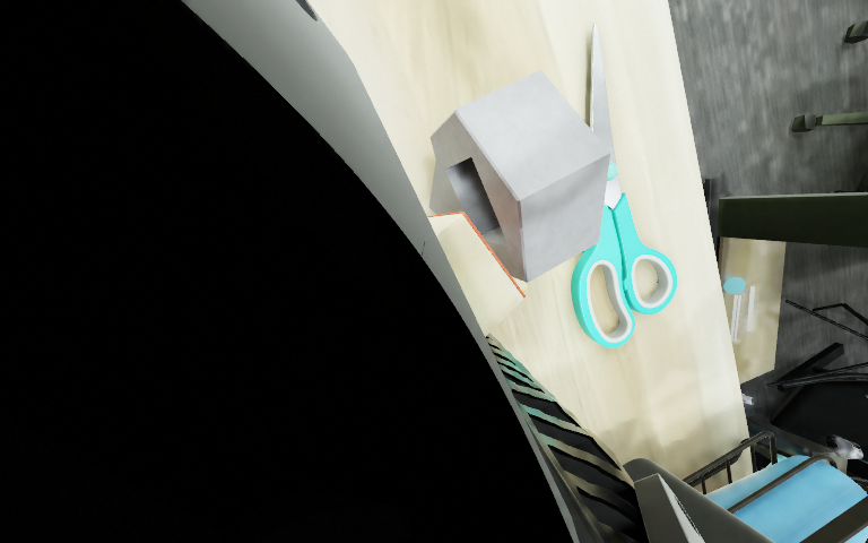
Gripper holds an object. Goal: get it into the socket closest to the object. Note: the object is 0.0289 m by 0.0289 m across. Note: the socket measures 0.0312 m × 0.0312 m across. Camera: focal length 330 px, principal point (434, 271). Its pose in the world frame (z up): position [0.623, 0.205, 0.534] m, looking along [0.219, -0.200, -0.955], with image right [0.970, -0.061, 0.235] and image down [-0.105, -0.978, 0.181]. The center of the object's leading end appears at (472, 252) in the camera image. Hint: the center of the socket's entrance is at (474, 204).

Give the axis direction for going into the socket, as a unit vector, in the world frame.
[0.93, 0.38, 0.00]
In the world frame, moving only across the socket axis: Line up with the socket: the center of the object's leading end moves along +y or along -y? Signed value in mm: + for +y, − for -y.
+8
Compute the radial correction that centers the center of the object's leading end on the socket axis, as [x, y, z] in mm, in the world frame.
[-3.3, 8.0, -25.2]
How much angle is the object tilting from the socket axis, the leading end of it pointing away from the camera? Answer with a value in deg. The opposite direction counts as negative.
+3
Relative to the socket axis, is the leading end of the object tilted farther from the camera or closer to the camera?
Farther
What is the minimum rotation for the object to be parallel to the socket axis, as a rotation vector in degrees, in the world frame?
[2, -6, -13]
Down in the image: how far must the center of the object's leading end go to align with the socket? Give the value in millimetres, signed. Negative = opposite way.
-14
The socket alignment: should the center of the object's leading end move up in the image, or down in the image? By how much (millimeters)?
Up, 14 mm
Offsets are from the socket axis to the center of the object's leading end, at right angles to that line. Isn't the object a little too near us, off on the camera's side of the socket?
Yes
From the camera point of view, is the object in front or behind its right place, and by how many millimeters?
In front, 23 mm
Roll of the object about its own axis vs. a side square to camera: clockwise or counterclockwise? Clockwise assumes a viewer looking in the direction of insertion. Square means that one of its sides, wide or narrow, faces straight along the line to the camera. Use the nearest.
Clockwise
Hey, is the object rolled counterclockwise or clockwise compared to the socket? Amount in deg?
0 degrees
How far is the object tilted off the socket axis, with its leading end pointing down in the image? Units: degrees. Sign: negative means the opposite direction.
-14
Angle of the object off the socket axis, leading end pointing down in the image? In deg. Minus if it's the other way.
-14
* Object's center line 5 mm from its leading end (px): (460, 263)
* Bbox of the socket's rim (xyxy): [445, 156, 508, 246]
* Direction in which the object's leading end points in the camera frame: [0.73, -0.66, 0.16]
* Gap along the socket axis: 15 mm
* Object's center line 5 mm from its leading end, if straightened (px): (458, 260)
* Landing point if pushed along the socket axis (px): (514, 230)
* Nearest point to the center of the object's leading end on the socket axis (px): (439, 222)
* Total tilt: 14 degrees
